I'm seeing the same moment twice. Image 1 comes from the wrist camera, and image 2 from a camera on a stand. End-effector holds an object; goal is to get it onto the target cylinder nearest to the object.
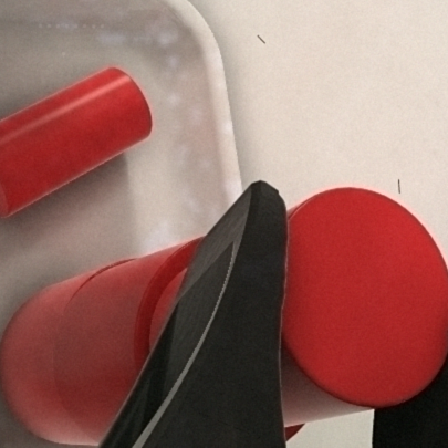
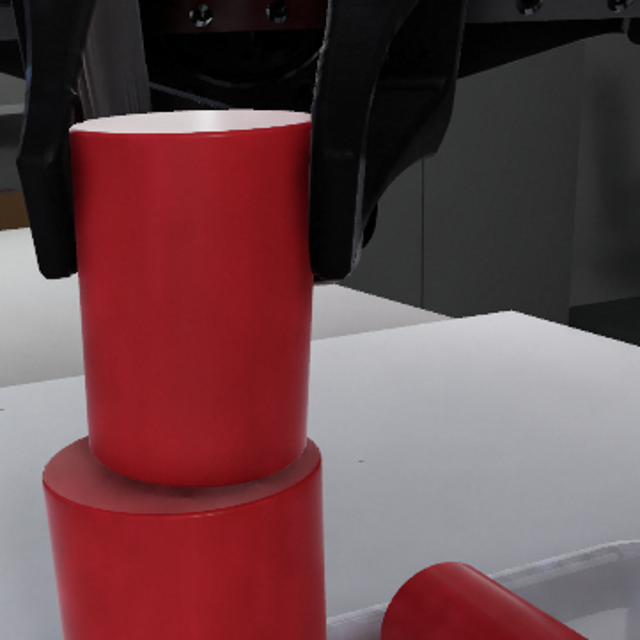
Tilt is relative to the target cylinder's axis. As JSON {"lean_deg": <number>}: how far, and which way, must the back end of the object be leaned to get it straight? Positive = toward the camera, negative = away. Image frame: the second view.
{"lean_deg": -5}
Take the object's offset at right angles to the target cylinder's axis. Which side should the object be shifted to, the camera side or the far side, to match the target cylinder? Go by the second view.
The camera side, 1.2 mm.
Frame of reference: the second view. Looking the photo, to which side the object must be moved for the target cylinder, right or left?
Left
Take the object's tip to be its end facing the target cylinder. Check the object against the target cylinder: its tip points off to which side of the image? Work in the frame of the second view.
Left
